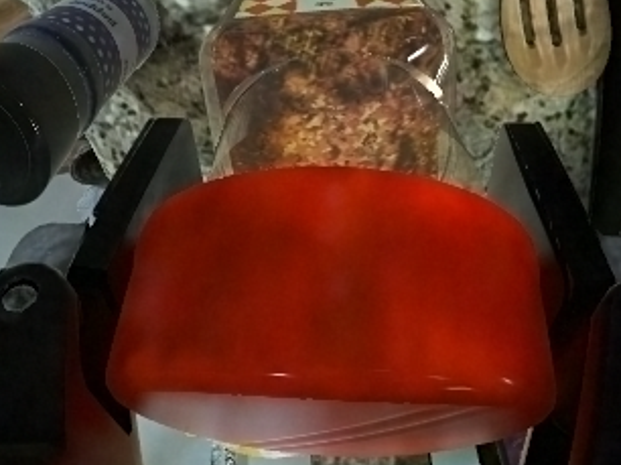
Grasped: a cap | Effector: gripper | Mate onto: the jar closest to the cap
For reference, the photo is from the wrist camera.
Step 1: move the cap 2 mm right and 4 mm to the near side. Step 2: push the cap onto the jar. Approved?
No. That move goes the wrong way. Tilt the cap's tail end 7° right and 14° to the near side, pivoting on its leading end. Shift the cap 2 mm right and 4 mm to the far side. Then guide it straight on.
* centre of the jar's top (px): [345, 236]
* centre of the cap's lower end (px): [335, 288]
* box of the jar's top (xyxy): [199, 106, 487, 323]
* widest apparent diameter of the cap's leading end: 395 px
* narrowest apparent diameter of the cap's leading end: 187 px
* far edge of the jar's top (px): [352, 322]
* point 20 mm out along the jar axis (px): [355, 329]
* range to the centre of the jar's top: 8.4 cm
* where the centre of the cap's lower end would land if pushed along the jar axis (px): [330, 222]
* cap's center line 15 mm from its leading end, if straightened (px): [342, 376]
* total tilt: 16°
